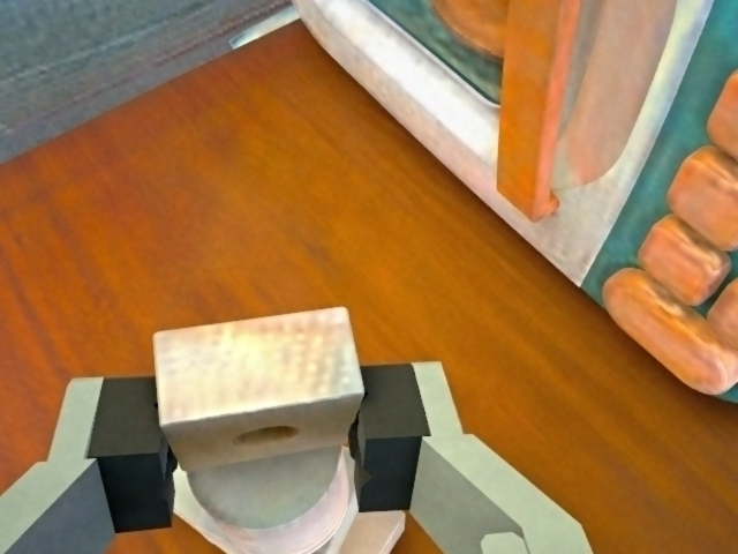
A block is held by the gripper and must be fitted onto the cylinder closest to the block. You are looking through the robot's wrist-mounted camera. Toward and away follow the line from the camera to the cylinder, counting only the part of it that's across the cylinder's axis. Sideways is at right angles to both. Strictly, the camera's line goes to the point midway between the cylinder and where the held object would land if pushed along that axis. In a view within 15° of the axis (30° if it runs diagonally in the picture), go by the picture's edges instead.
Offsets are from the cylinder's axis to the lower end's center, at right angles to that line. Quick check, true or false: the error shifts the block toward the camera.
False
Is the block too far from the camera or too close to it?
Too far from the camera, by 3.6 mm.
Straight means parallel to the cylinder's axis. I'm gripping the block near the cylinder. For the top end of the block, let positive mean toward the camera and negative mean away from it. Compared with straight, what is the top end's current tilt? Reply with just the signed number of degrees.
7.2
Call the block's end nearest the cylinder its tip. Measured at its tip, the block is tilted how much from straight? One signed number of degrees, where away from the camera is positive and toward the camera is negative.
+7.2°
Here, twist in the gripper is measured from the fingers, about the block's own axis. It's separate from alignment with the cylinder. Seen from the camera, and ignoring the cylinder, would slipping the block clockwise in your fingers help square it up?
Yes
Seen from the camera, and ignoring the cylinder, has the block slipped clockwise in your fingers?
No
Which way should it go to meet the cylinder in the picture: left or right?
Left
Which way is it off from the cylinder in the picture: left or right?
Right
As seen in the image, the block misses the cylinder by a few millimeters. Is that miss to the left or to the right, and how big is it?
To the right, 1.9 mm
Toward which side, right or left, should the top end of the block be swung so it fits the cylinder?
left
